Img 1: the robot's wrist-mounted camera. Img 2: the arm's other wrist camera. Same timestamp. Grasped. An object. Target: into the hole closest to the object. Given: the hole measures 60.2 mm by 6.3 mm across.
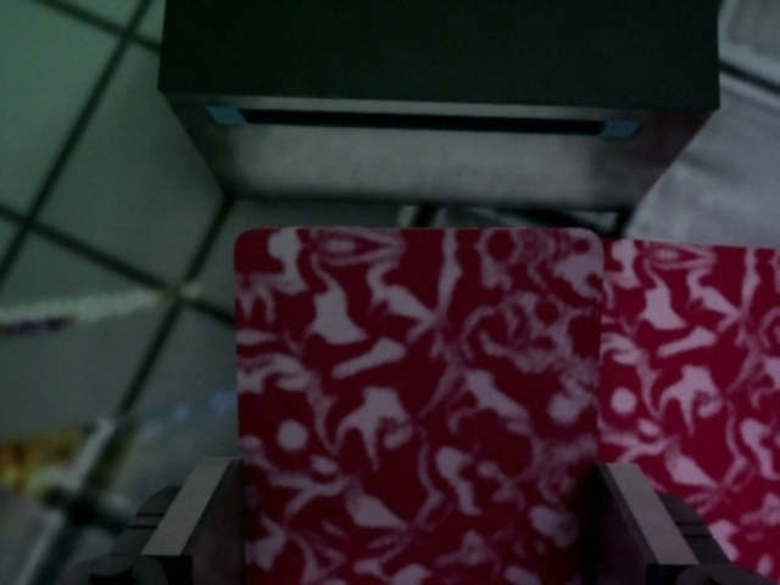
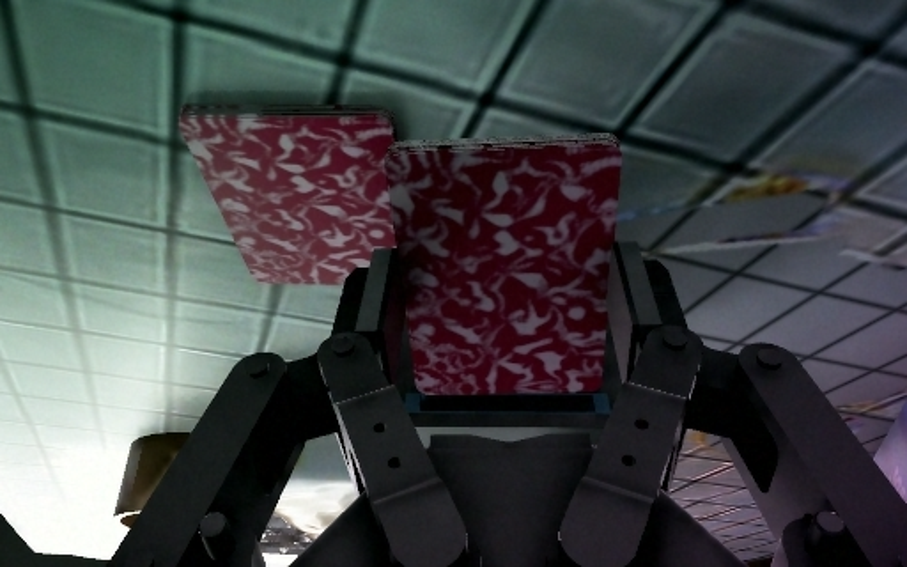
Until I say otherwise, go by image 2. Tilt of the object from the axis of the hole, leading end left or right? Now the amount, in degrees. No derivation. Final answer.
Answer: Right, 3°

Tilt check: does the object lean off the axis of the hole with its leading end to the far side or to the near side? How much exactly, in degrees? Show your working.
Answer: Leading end at [507, 388]
50 mm back along its center line: [504, 266]
If it were straight, that would be at [511, 316]
The difference has a component of 55.0 px to the far side
At about 3.24 px/mm, that's 55.0 / 3.24 = 17.0 mm
Its back end leans asin(17.0 / 50) = 20° that way, so its leading end points to the near side
Answer: Near side, 20°

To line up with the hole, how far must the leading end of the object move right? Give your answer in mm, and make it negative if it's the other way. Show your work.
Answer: Leading end at [507, 388], hole at [506, 403]
Gap along the axis ≈ 18.5 mm
Pushed straight in, it lands at [506, 409]
Its miss has a component of 0.1 px left
Scale that way ≈ 2.92 px/mm
Offset = 0.1 / 2.92 = 0.0 mm
Answer: 0.0

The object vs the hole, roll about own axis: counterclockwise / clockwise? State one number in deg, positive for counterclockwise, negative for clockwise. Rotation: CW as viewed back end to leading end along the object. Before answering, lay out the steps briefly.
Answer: Across its leading end, its midline runs from [420, 390] to [595, 387]
Matched to the hole, that would run from [420, 389] to [595, 387]
So it's rolled about 0°
Answer: 0

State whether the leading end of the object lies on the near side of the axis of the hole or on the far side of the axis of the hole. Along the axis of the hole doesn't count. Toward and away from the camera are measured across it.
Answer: Near side

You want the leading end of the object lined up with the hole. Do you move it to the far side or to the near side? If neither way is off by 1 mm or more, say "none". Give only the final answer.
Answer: Far side
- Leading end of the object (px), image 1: [419, 226]
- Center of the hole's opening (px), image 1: [421, 122]
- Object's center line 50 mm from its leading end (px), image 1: [416, 526]
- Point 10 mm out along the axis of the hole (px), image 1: [419, 180]
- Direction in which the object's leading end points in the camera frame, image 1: [0.00, -0.99, -0.15]
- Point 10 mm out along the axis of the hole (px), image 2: [507, 392]
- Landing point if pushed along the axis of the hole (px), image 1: [423, 117]

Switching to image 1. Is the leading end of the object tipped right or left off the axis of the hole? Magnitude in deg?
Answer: Left, 2°
